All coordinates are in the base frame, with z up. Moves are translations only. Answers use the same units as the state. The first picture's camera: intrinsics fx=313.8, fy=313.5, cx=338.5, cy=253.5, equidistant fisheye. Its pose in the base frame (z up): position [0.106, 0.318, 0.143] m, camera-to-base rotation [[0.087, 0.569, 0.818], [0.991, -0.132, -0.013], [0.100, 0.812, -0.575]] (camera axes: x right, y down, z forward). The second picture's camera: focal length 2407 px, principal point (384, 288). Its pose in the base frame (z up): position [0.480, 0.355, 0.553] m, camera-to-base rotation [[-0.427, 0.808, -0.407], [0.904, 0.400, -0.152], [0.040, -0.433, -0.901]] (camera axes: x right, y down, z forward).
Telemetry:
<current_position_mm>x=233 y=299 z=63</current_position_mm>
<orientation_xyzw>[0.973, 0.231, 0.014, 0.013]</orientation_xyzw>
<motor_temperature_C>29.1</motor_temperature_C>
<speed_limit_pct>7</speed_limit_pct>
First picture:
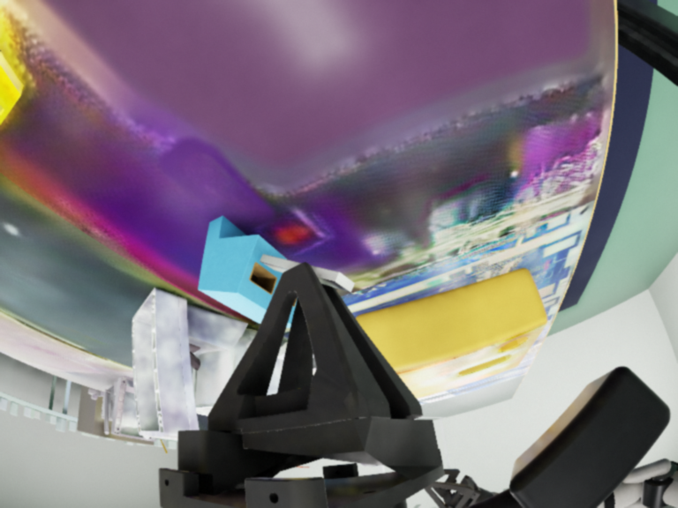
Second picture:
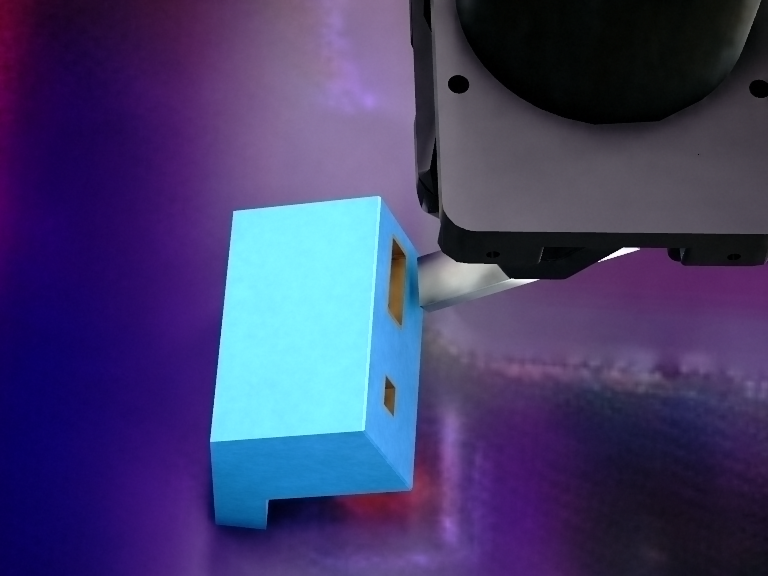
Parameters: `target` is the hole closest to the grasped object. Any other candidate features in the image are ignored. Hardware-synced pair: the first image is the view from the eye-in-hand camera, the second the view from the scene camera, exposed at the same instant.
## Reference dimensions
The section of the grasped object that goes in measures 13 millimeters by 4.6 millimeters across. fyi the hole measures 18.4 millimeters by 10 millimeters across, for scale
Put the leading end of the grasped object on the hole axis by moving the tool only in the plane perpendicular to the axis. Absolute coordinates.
x=237 y=297 z=71
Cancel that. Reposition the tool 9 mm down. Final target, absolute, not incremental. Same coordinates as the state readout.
x=233 y=299 z=54
